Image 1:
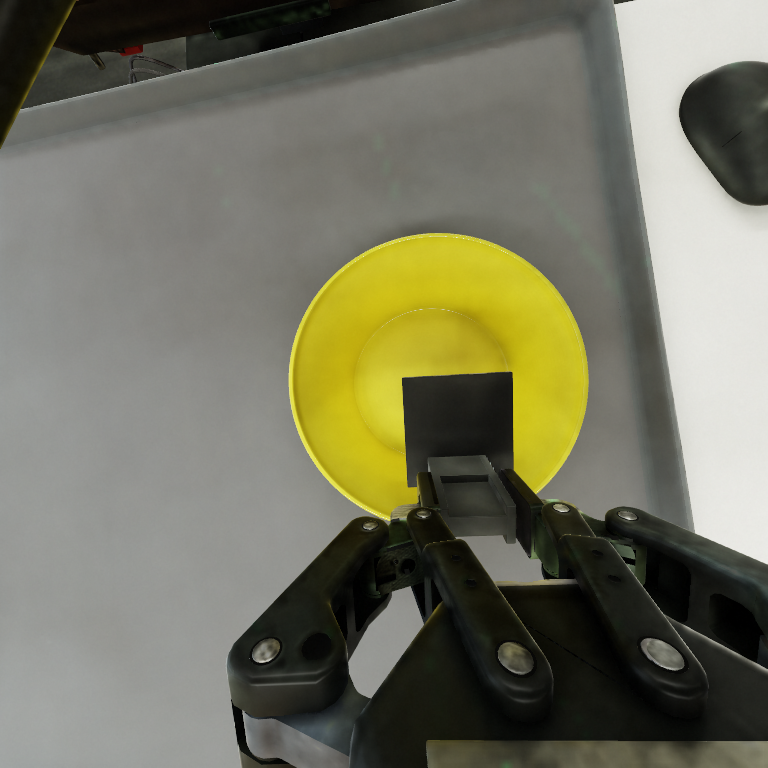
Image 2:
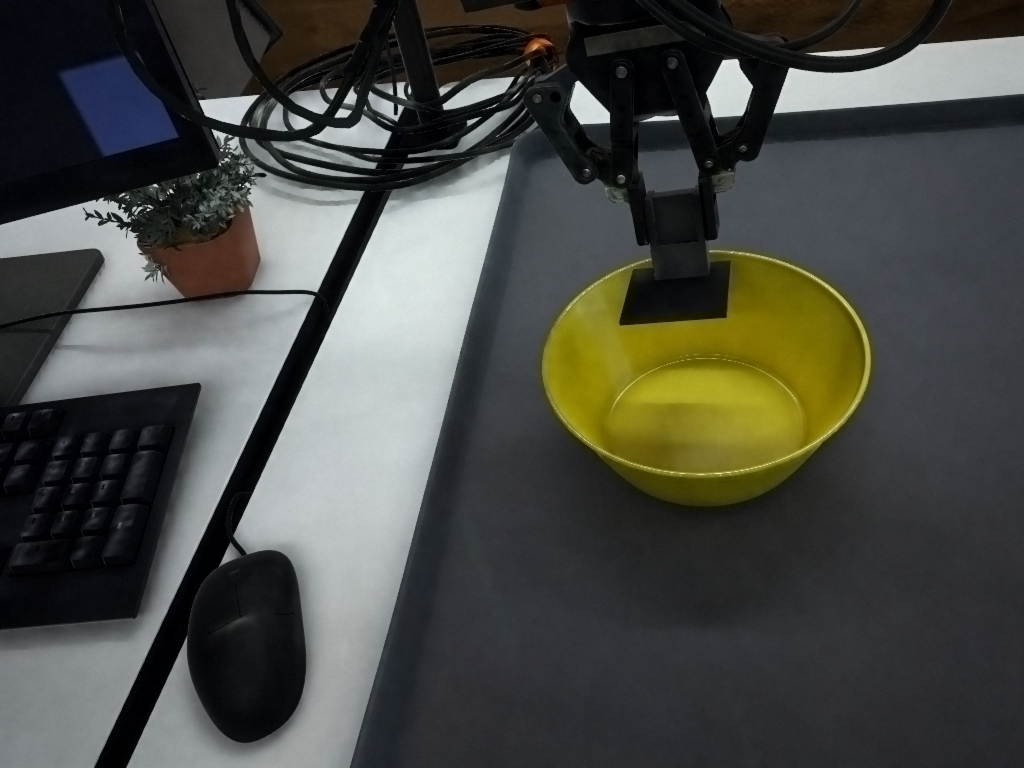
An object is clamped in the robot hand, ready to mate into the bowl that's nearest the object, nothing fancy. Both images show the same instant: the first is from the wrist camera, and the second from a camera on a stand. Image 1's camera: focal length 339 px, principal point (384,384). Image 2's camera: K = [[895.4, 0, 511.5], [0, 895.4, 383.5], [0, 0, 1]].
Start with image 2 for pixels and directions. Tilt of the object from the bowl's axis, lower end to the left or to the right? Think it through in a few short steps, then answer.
Lower end at (677,298)
50 mm back along its center line: (666,215)
If it were straight, that would be at (673,227)
The difference has a component of 6.0 px to the left
At about 1.89 px/mm, that's 6.0 / 1.89 = 3.2 mm
Its tail end leans asin(3.2 / 50) = 4° that way, so its lower end points to the right
=> Right
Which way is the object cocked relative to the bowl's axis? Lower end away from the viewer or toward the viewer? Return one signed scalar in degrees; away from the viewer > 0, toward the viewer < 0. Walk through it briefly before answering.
If it were straight, the object would be seen about 49° from end-on
It's seen about 66° from end-on
Its tail end leans 66 - 49 = 17° away from the viewer, so its lower end points toward the viewer
=> -17
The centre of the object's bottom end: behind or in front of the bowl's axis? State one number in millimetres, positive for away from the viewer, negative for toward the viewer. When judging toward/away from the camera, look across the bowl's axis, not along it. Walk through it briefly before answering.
Lower end at (677,298), bowl at (699,349)
Gap along the axis ≈ 11.8 mm
Pushed straight in, it lands at (678,313)
Its miss has a component of 37.1 px away from the viewer
Scale that way ≈ 1.2 px/mm
Offset = 37.1 / 1.2 = 30.9 mm
=> 30.9
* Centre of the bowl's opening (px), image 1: (429,377)
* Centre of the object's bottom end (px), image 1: (457,428)
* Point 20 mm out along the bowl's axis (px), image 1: (429,374)
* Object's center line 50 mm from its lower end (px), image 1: (478,470)
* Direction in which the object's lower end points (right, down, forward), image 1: [0.03, -0.22, 0.98]
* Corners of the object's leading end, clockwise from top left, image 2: (634,281), (732,272), (726,317), (619,325)
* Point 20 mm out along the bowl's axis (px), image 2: (698,323)
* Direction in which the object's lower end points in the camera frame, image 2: [0.20, 0.86, 0.46]
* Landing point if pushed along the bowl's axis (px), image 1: (455,426)
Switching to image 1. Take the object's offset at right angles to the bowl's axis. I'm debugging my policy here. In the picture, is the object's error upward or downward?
Downward
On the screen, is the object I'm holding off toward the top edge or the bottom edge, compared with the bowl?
bottom
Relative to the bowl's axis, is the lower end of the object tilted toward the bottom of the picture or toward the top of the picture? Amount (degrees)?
Up, 16°
